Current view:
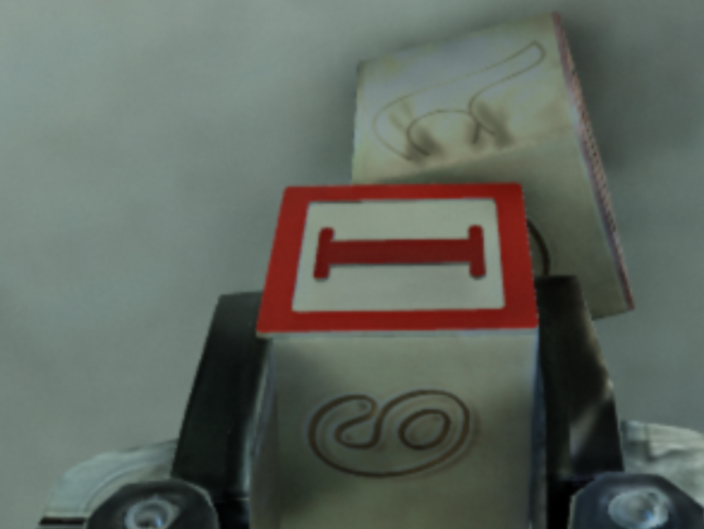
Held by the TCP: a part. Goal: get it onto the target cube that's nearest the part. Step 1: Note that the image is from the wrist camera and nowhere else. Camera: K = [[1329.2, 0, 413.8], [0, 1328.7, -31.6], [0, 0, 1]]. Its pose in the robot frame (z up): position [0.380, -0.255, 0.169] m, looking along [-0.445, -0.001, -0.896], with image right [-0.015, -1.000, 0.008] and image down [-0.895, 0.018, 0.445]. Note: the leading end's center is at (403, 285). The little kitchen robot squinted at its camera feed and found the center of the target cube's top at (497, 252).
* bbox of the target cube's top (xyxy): [349, 127, 637, 364]
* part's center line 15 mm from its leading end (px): (402, 361)
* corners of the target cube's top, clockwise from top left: (349, 186), (584, 127), (637, 313), (418, 364)
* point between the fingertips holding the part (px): (397, 358)
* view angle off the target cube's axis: 39 degrees
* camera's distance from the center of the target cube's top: 17.6 cm
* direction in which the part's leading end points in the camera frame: [0.00, -0.37, 0.93]
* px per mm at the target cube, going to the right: 7.7
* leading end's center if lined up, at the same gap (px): (498, 264)
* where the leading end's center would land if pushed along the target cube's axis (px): (402, 273)

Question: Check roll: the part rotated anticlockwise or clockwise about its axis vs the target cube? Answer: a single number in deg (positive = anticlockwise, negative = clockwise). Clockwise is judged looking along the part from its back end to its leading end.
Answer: -17

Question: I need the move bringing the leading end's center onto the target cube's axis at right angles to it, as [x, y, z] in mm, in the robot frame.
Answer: [3.3, -12.2, 0.0]

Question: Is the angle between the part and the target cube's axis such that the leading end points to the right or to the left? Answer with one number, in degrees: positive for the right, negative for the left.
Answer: 0

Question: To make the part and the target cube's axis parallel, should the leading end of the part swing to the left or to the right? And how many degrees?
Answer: 0 degrees

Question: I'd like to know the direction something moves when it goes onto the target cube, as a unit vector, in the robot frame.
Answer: [0.00, 0.00, -1.00]

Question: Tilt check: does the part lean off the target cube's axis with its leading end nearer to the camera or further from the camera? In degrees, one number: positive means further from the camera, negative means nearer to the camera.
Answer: 5

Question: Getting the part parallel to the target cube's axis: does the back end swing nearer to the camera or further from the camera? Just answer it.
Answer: further

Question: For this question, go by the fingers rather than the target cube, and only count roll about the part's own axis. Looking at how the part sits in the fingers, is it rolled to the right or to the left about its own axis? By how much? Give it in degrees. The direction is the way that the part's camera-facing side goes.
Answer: 2 degrees right

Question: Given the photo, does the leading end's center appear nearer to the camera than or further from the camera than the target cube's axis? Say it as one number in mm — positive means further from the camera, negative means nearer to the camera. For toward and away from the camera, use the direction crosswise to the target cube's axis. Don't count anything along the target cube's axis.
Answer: 2.8

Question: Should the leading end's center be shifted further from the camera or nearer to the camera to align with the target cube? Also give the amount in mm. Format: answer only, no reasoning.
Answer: 2.8 mm nearer
